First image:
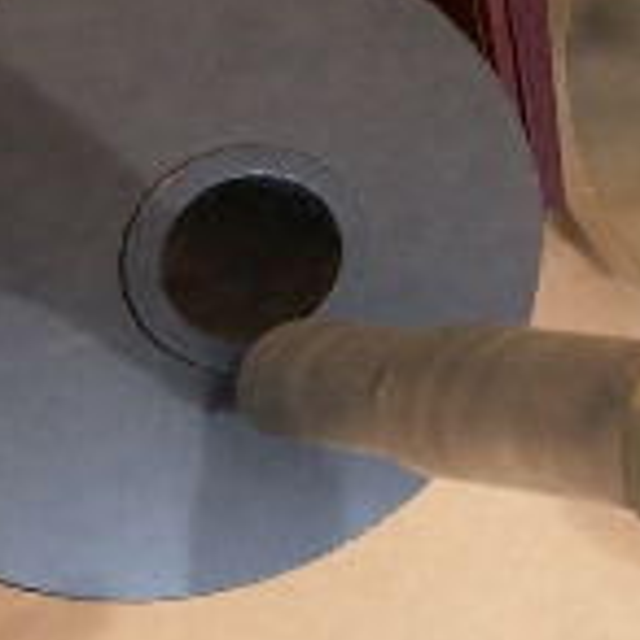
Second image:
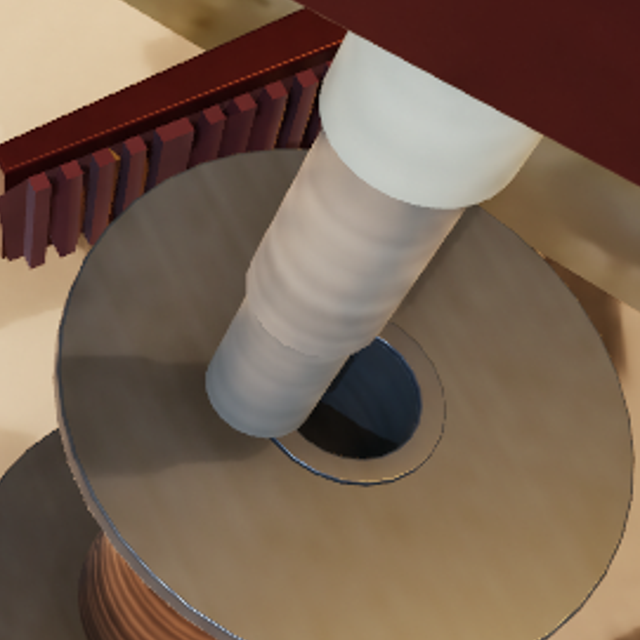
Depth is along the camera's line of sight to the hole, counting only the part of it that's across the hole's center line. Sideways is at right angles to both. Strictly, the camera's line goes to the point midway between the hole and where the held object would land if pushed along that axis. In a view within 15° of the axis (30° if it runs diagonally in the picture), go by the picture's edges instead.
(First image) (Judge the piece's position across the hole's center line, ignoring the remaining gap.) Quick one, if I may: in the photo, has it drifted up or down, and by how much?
Down, 9.6 mm
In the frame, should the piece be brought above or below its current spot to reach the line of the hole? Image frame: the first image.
Above
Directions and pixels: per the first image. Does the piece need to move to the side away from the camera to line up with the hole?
No
